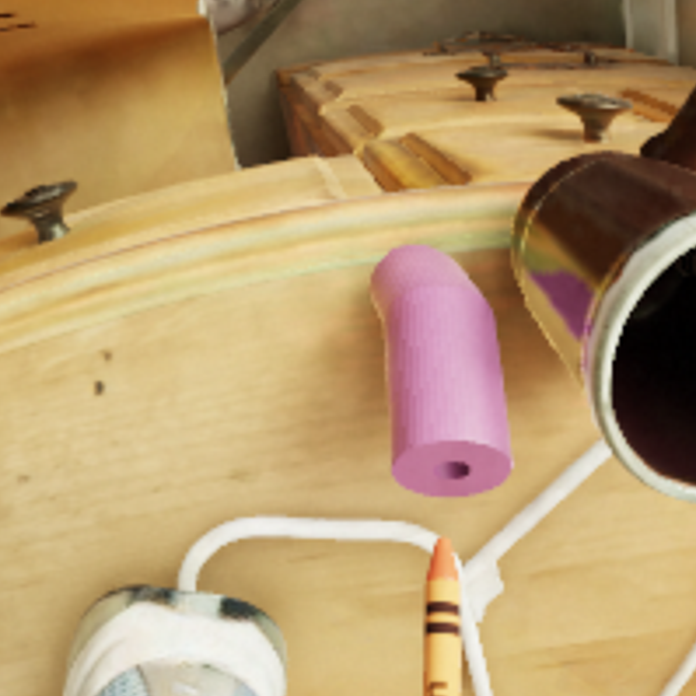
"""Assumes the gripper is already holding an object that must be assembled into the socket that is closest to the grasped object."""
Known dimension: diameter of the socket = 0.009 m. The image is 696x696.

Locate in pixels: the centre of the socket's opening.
(452, 470)
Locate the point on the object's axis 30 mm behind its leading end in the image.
(441, 665)
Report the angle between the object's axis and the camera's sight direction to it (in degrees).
70 degrees
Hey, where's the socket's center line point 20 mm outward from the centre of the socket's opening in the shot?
(457, 546)
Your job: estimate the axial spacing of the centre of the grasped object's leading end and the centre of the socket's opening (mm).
17.9 mm
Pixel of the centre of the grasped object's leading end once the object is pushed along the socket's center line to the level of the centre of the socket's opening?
(438, 471)
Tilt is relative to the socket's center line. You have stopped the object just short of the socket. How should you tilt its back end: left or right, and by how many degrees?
Right, 3°
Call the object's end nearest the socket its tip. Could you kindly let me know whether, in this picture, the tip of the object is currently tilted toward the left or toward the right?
The tip is tilted toward the right.
